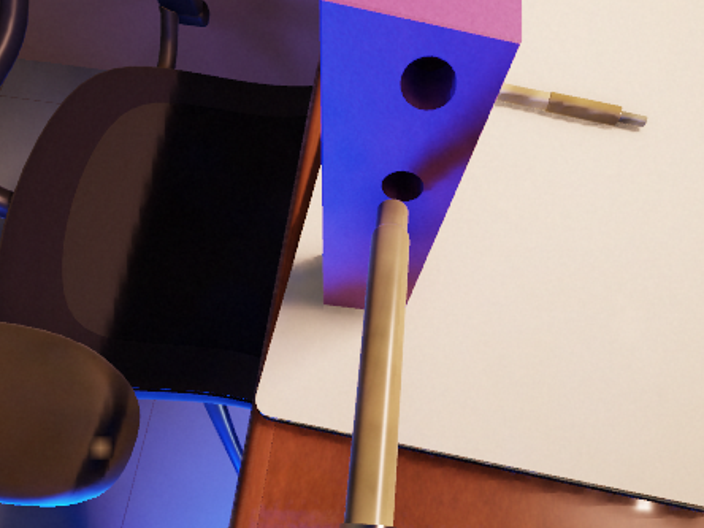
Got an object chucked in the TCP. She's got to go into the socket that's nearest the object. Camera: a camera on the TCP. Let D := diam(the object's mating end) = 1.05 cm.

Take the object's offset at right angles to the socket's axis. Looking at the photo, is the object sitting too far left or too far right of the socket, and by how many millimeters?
Too far left, 2 mm
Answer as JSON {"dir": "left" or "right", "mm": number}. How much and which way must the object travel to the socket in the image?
{"dir": "right", "mm": 2}
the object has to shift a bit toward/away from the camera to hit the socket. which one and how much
toward, 4 mm
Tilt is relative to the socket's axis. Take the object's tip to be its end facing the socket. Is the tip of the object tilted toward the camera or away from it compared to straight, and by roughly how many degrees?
Away from the camera, 7.0°
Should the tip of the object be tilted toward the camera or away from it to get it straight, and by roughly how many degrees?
Toward the camera, 7.0°
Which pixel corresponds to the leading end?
[392, 210]
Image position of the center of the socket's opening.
[402, 187]
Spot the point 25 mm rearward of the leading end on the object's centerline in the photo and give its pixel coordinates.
[386, 284]
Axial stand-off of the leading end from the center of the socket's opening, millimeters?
5 mm
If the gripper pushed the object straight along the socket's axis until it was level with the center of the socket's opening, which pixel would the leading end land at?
[393, 196]
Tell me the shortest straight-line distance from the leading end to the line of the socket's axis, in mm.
5
